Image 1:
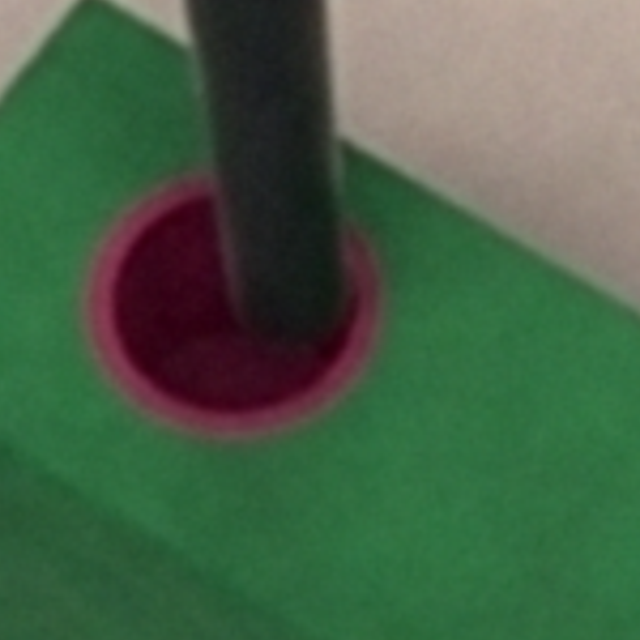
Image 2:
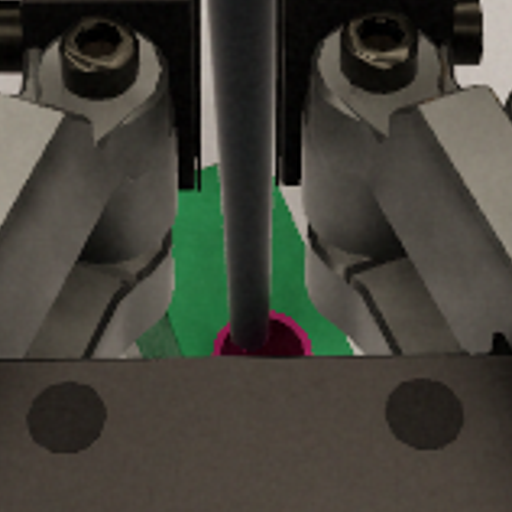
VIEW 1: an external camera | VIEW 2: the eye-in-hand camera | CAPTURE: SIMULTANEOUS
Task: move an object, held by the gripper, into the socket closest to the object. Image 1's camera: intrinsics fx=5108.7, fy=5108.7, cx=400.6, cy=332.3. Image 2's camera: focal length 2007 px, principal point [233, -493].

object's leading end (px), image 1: [292, 309]
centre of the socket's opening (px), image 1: [234, 301]
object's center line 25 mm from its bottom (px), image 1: [256, 5]
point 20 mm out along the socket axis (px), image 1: [218, 95]
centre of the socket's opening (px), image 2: [262, 356]
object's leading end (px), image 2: [250, 335]
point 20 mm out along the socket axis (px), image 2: [263, 271]
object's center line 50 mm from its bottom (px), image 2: [245, 137]
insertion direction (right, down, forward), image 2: [0.00, 0.80, 0.60]
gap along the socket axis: 1.1 mm
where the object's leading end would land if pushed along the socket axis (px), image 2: [250, 340]
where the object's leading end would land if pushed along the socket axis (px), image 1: [293, 320]
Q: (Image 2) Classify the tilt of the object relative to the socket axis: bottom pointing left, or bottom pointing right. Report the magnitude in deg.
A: right, 1°
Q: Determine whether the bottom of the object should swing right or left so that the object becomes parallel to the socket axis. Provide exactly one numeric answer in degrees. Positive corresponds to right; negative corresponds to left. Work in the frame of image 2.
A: -1
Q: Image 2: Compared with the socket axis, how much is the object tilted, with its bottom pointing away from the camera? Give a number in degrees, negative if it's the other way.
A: +5
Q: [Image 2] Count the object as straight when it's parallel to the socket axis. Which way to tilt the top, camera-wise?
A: Away from the camera.
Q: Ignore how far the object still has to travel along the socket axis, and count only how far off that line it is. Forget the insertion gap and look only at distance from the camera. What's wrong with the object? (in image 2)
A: Too far from the camera.
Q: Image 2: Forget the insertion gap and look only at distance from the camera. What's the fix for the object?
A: Move it toward the camera.
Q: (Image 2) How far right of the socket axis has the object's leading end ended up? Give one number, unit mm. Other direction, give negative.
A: -1.7
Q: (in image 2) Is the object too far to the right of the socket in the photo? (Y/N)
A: N
